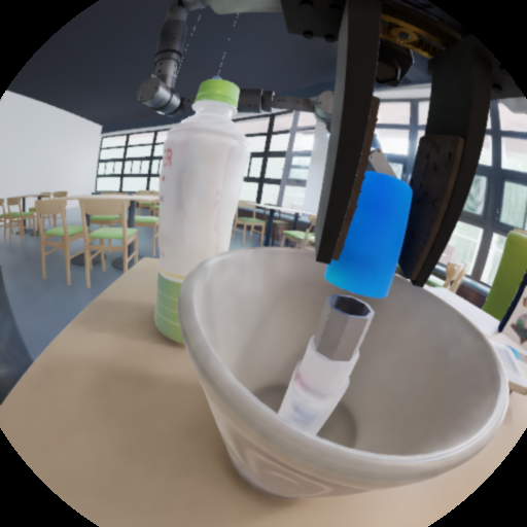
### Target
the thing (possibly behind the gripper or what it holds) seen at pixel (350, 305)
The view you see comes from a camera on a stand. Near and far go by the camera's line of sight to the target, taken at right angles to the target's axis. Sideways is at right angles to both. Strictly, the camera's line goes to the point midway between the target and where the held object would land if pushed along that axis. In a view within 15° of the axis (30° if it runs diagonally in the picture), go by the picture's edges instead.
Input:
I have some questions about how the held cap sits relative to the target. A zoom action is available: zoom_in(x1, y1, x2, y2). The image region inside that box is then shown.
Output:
zoom_in(200, 140, 450, 390)
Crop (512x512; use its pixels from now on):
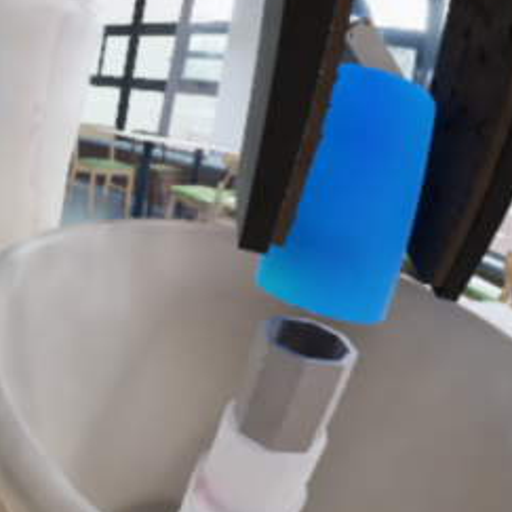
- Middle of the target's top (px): (309, 338)
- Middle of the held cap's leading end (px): (319, 297)
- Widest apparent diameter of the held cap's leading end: 135 px
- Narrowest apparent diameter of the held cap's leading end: 29 px
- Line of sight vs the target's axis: 67°
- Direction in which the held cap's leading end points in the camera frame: [-0.20, 0.96, 0.21]
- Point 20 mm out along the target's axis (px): (342, 231)
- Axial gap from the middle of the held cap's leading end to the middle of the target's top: 8 mm
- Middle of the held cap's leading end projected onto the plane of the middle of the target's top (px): (306, 337)
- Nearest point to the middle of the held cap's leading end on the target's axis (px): (322, 298)
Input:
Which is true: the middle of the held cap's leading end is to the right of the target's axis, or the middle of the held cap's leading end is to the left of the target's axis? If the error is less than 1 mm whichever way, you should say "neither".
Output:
neither
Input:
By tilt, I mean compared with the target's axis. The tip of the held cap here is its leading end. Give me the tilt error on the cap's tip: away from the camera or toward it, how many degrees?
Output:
Toward the camera, 5°
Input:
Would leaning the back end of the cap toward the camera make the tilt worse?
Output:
No
